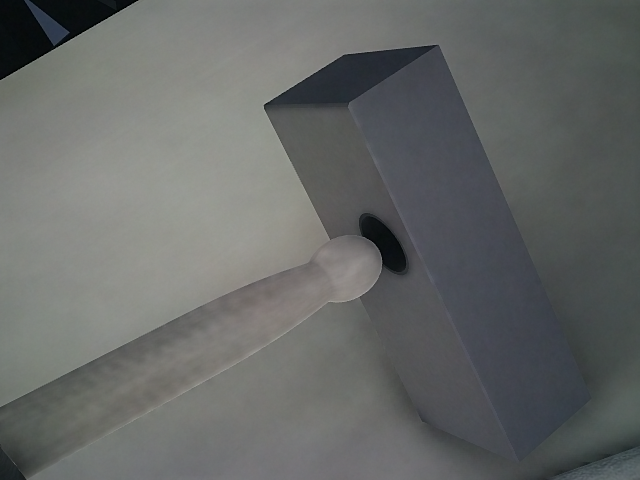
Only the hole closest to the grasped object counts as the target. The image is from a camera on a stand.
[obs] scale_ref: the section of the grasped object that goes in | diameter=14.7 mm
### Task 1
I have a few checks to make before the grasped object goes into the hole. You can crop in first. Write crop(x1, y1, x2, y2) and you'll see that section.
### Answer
crop(200, 180, 430, 410)
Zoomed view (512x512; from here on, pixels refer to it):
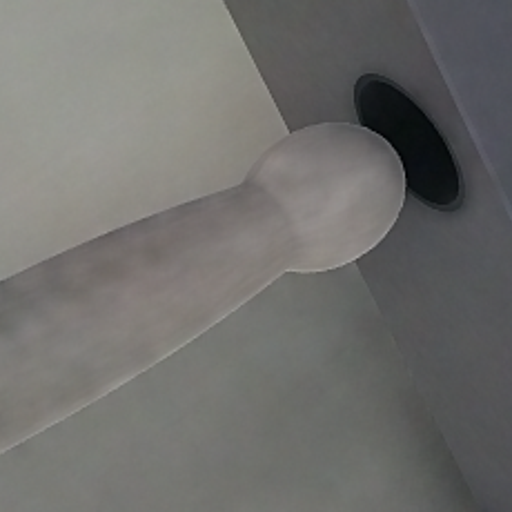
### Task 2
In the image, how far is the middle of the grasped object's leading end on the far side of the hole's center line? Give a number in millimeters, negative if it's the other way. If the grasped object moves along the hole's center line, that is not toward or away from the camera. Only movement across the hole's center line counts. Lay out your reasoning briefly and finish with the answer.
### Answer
Leading end at (390, 160), hole at (408, 143)
Gap along the axis ≈ 2.7 mm
Pushed straight in, it lands at (409, 146)
Its miss has a component of 1.1 px further from the camera
Scale that way ≈ 3.86 px/mm
Offset = 1.1 / 3.86 = 0.3 mm
=> +0.3
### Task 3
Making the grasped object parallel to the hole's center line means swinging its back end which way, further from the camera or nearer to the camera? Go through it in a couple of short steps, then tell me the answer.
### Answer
If it were straight, the grasped object would be seen about 66° from end-on
It's seen about 56° from end-on
Its back end leans 66 - 56 = 10° nearer to the camera, so its leading end points further from the camera
=> further
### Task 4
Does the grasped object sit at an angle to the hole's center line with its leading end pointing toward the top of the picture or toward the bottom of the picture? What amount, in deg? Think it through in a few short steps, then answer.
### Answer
Leading end at (390, 160)
30 mm back along its center line: (167, 278)
If it were straight, that would be at (170, 320)
The difference has a component of 35.2 px toward the top of the picture
At about 10.01 px/mm, that's 35.2 / 10.01 = 3.5 mm
Its back end leans asin(3.5 / 30) = 7° that way, so its leading end points toward the bottom of the picture
=> 7° down
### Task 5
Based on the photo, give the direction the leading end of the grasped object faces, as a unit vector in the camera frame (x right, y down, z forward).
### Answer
[0.76, -0.38, 0.52]
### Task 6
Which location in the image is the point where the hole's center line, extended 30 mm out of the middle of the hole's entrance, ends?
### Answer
(189, 302)
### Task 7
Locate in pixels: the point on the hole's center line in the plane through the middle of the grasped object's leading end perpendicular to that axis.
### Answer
(389, 156)
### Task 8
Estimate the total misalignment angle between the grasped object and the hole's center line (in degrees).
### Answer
12
